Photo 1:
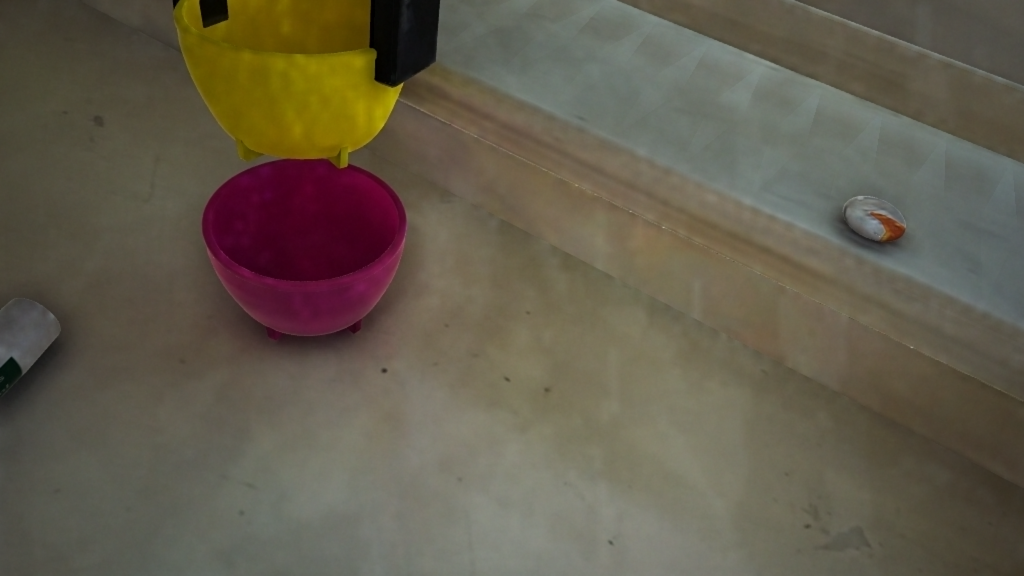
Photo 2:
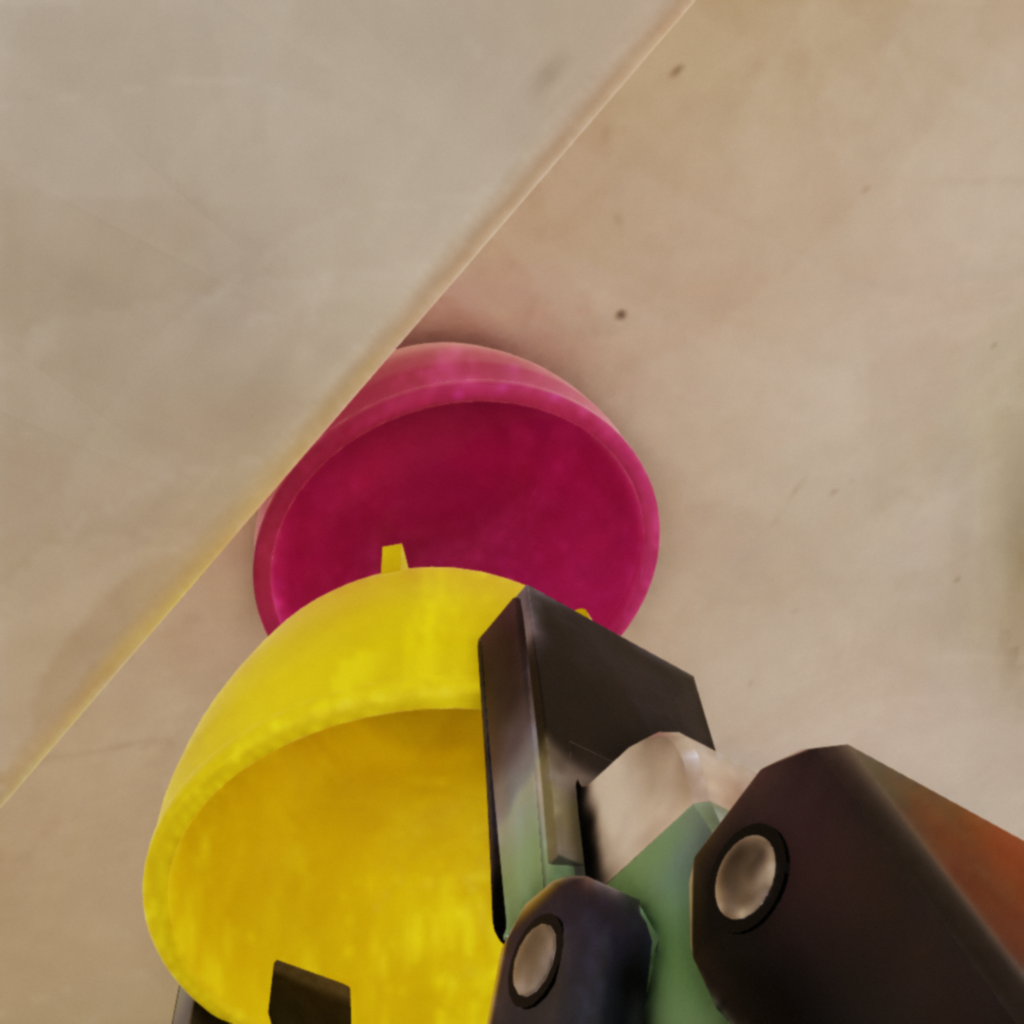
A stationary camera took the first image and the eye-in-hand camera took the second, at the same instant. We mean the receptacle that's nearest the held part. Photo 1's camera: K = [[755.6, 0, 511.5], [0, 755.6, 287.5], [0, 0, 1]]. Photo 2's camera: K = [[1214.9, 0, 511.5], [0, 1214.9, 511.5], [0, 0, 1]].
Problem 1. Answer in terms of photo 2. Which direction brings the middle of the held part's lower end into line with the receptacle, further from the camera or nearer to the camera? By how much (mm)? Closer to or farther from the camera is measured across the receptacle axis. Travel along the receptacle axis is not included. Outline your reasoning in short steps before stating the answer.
Photo 2: leading end at (429, 683), receptacle at (464, 571)
Photo 1: leading end at (304, 133), receptacle at (307, 215)
Let g be the gap along the axis, d the offset away from photo 2's camera, and s the offset to the right in photo 2
s ≈ -8.4 mm
In photo 2 it looks 12.2 mm out along the axis: 0.6 g + 0.8 d + 0.03 s = 12.2
In photo 1 it looks 23.2 mm out along the axis: 0.76 g - 0.1 d - 0.65 s = 23.2
Solving: g = 23.1 mm, d = -1.8 mm
So: further, 1.8 mm
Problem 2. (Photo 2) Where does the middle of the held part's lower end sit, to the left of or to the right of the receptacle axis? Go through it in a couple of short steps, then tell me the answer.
Leading end at (429, 683), receptacle at (464, 571)
Gap along the axis ≈ 23.2 mm
Pushed straight in, it lands at (403, 576)
Its miss has a component of 59.4 px to the left
Scale that way ≈ 7.06 px/mm
Offset = 59.4 / 7.06 = 8.4 mm
So: left
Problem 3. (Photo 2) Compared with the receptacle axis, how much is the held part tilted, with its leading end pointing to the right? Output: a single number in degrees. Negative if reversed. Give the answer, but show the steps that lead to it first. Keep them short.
Leading end at (429, 683)
30 mm back along its center line: (437, 873)
If it were straight, that would be at (473, 869)
The difference has a component of 36.4 px to the left
At about 9.55 px/mm, that's 36.4 / 9.55 = 3.8 mm
Its rear end leans asin(3.8 / 30) = 7° that way, so its leading end points to the right
So: 7
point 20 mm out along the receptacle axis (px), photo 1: (303, 161)
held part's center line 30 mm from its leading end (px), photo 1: (298, 29)
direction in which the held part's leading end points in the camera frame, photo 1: [-0.12, 0.78, 0.61]
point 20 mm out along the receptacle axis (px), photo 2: (491, 660)
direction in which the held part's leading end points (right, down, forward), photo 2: [-0.08, -0.55, 0.83]
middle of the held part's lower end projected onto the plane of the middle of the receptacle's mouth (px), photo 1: (308, 197)
